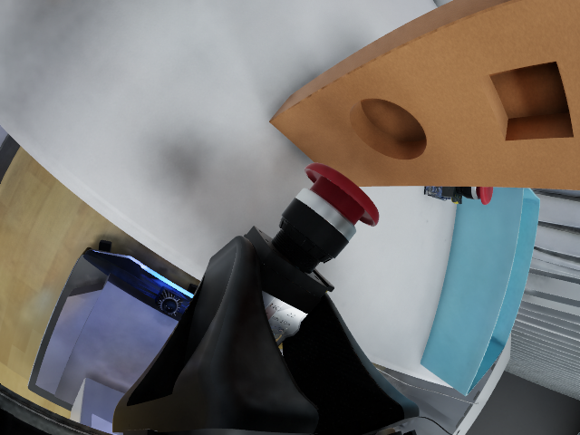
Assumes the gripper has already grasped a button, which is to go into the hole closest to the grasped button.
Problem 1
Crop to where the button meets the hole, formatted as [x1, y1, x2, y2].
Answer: [110, 0, 470, 360]
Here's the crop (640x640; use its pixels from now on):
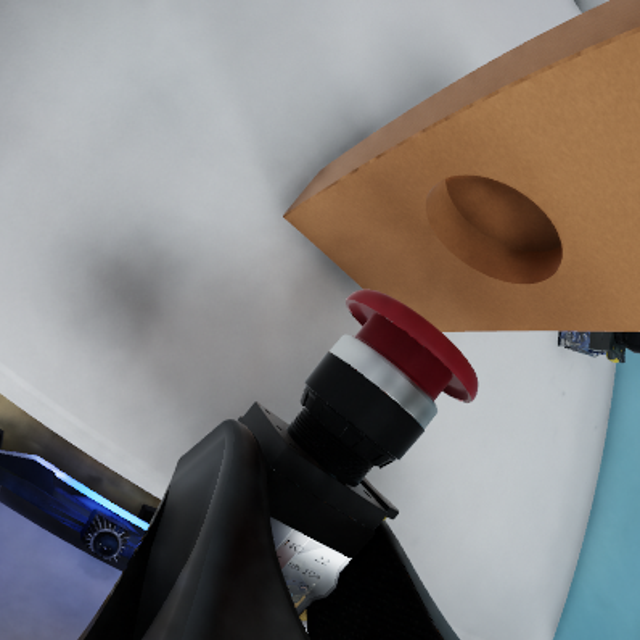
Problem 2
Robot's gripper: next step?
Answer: Tilt the button's tail end 8 degrees to the right and 10 degrees toward the viewer, pivoting on its leading end. Shift the button 2.7 mm to the right and 2.5 mm toward the viewer. Then push it straight in.
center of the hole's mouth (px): (491, 233)
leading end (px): (422, 333)
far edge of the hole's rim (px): (472, 267)
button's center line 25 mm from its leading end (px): (356, 415)
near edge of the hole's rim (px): (516, 189)
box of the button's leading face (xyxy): [366, 284, 481, 380]
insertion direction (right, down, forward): [0.54, -0.82, 0.19]
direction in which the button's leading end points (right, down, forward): [0.63, -0.77, -0.01]
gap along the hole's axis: 34.2 mm
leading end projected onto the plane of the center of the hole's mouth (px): (480, 233)
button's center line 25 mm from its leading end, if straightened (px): (369, 422)
